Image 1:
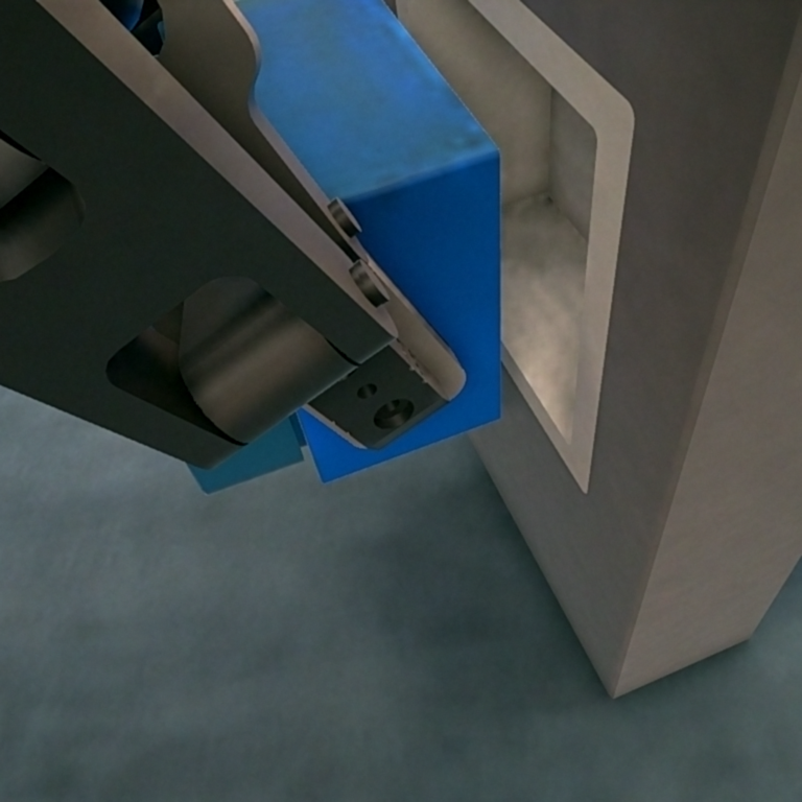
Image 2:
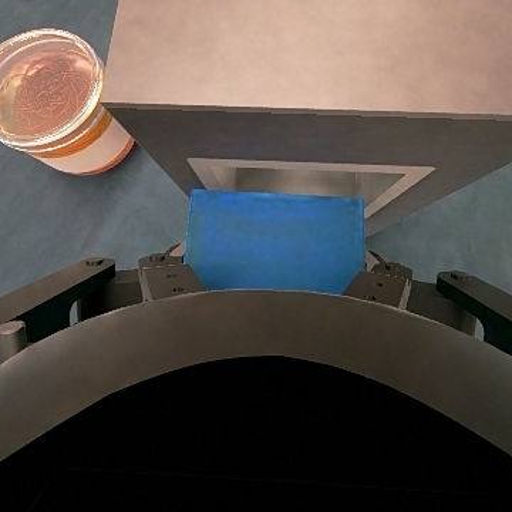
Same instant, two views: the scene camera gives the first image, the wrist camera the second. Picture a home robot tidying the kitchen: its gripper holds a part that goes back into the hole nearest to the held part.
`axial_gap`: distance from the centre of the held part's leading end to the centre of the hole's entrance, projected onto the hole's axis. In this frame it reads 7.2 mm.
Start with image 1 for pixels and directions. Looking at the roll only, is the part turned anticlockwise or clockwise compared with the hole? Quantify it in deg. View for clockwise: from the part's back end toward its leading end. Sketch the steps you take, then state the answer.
Across its leading end, its midline runs from (417, 43) to (441, 316)
Matched to the hole, that would run from (416, 42) to (442, 317)
So it's rolled about 1° clockwise
Final answer: 1 degree clockwise
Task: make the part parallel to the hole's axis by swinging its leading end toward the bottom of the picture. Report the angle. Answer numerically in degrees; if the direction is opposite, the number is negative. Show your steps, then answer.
Leading end at (431, 202)
10 mm back along its center line: (381, 218)
If it were straight, that would be at (382, 219)
The difference has a component of 0.9 px toward the top of the picture
At about 5.5 px/mm, that's 0.9 / 5.5 = 0.2 mm
Its back end leans asin(0.2 / 10) = 1° that way, so its leading end points toward the bottom of the picture
Final answer: -1
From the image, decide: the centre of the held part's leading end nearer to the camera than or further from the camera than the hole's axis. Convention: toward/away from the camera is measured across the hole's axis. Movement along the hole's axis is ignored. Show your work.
Image 1: leading end at (431, 202), hole at (488, 200)
Image 2: leading end at (275, 213), hole at (299, 196)
Let g be the gap along the axis, d the offset away from image 1's camera, and s the offset downward in image 1
s ≈ -3.0 mm
In image 1 it looks 10.2 mm out along the axis: 0.95 g + 0.31 d = 10.2
In image 2 it looks -10.5 mm across the axis (right is positive): -0.81 d + 0.59 s = -10.5
Solving: g = 7.2 mm, d = 10.8 mm
Final answer: further
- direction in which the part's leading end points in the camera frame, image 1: [0.93, -0.34, 0.13]
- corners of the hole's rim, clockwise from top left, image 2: (210, 166), (406, 173), (356, 215), (232, 210)
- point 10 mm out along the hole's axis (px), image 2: (298, 218)
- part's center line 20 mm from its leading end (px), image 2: (273, 258)
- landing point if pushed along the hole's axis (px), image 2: (276, 198)
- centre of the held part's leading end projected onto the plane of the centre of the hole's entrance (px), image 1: (466, 190)
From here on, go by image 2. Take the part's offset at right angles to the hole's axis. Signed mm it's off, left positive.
10.4 mm
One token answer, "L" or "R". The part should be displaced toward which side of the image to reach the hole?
R
